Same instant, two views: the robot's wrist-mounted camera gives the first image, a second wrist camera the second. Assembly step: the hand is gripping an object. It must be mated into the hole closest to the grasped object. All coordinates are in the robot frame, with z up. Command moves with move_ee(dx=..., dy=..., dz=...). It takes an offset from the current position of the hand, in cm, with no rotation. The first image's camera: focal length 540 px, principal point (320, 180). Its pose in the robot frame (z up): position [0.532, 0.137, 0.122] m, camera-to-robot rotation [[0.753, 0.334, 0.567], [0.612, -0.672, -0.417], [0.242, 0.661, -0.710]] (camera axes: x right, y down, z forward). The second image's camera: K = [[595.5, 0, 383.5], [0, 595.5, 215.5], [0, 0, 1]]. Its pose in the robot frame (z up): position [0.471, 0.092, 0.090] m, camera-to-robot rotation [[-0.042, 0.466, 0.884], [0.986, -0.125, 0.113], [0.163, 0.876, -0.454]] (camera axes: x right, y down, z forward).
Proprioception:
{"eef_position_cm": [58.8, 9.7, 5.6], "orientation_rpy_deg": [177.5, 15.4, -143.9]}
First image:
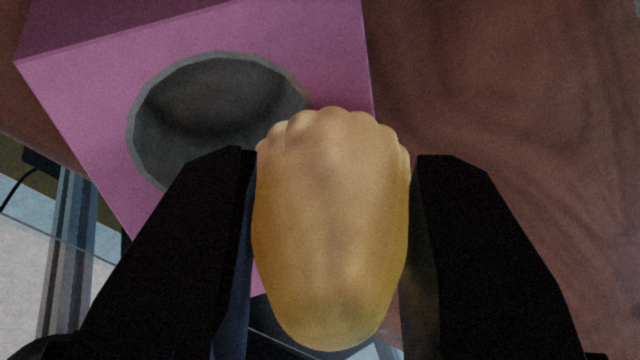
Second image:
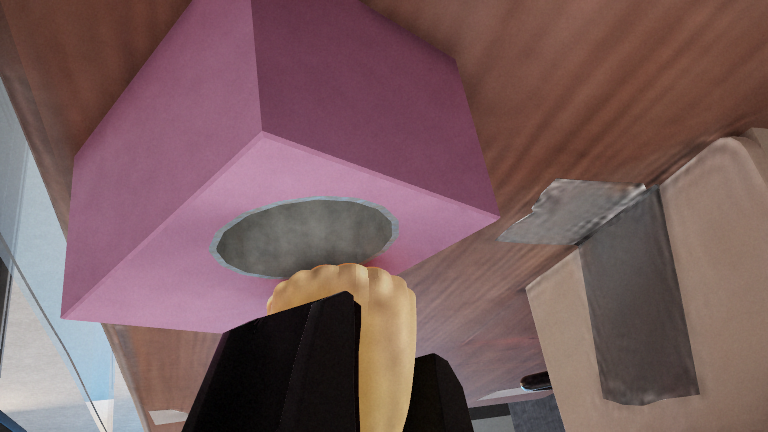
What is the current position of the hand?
[58.8, 9.7, 5.6]
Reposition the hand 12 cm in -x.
move_ee(dx=-12.0, dy=0.0, dz=0.0)
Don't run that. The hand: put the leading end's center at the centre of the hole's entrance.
move_ee(dx=-2.0, dy=-0.6, dz=-0.6)
